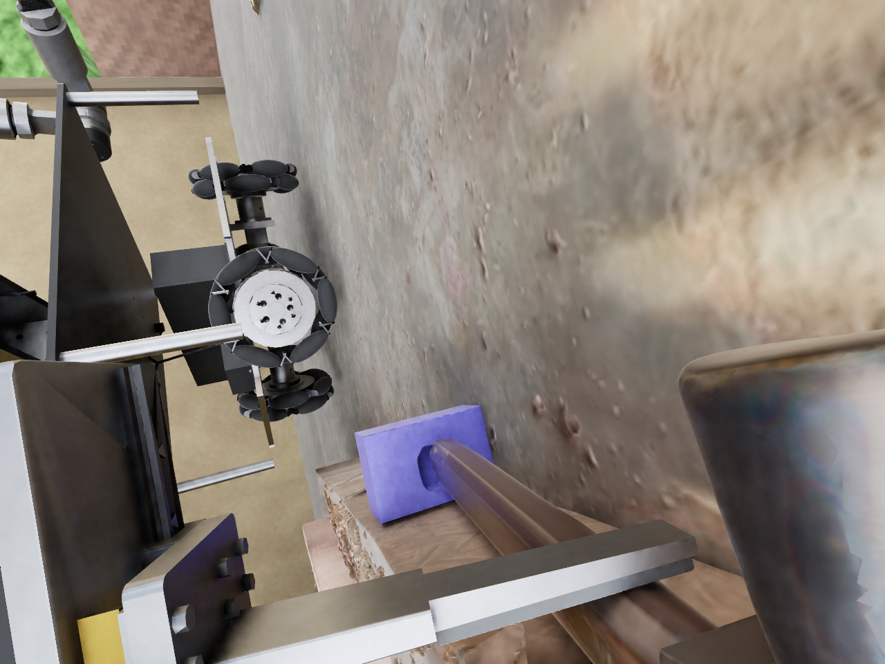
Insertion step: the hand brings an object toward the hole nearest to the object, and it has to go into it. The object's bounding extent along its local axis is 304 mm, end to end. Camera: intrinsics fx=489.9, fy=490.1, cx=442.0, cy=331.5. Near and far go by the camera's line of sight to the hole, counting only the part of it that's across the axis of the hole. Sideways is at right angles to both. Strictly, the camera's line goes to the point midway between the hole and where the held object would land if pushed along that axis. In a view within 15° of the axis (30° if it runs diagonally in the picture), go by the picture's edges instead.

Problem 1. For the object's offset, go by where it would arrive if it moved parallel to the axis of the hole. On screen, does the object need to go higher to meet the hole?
No

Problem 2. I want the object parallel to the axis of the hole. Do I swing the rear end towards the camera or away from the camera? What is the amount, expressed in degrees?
8 degrees away

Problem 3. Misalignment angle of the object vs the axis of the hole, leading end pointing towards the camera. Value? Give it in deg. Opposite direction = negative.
-8

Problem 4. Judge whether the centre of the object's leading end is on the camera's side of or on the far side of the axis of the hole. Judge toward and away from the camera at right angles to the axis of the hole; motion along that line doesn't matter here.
Far side

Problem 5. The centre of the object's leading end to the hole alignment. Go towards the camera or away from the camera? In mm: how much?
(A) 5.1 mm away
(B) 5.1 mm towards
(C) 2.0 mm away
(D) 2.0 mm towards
B

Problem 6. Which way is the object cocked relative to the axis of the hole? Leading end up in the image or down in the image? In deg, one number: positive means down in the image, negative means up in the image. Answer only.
-5

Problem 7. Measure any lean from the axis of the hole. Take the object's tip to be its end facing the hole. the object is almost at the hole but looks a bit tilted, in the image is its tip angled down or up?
its tip is angled up.
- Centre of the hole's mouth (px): [434, 466]
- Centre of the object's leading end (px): [446, 459]
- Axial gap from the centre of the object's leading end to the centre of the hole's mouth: 2.1 mm
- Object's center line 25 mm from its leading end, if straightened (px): [459, 464]
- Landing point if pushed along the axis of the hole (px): [445, 458]
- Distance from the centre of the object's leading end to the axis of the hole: 9.0 mm
